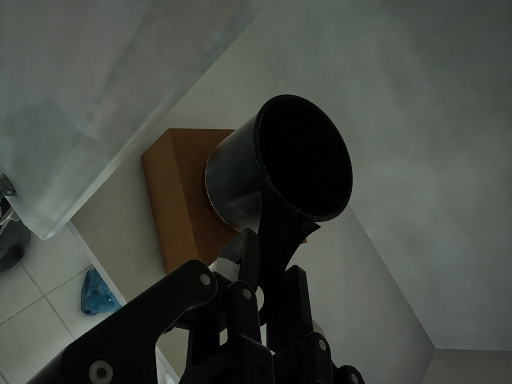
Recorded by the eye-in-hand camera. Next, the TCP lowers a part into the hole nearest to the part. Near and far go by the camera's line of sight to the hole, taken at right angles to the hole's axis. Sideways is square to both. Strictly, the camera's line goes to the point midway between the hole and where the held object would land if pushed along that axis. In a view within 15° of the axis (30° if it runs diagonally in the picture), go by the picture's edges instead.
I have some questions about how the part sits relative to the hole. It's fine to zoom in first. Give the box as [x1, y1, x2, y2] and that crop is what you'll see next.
[70, 40, 330, 300]
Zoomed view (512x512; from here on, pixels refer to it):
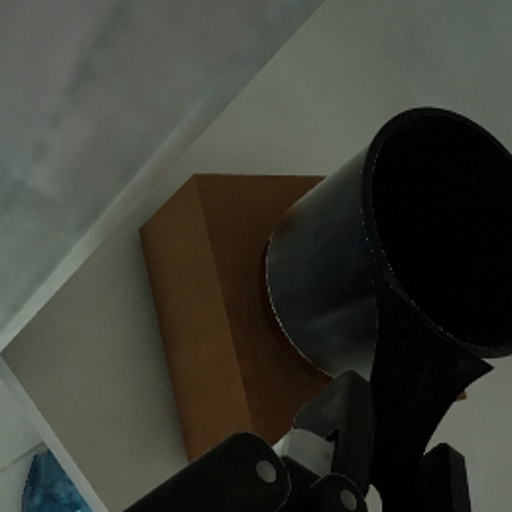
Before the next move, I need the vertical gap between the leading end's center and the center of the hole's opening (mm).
25.4 mm
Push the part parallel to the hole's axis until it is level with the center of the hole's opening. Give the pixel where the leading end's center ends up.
[311, 308]
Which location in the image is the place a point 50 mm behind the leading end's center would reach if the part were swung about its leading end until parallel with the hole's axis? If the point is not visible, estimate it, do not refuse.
[445, 238]
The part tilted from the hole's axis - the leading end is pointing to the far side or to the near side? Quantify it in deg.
0°
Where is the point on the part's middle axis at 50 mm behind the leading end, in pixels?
[445, 239]
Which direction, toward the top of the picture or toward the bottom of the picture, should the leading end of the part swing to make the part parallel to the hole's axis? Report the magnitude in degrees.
0°
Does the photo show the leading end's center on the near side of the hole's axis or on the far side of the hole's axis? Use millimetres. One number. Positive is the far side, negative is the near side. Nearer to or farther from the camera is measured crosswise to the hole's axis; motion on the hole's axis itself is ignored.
-15.7
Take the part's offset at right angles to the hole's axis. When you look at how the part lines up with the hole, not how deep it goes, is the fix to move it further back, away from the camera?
Yes
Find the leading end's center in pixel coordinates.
[350, 288]
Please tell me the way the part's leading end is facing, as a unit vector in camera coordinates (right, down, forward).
[-0.59, 0.28, 0.75]
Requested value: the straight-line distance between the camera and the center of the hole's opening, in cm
28.7 cm
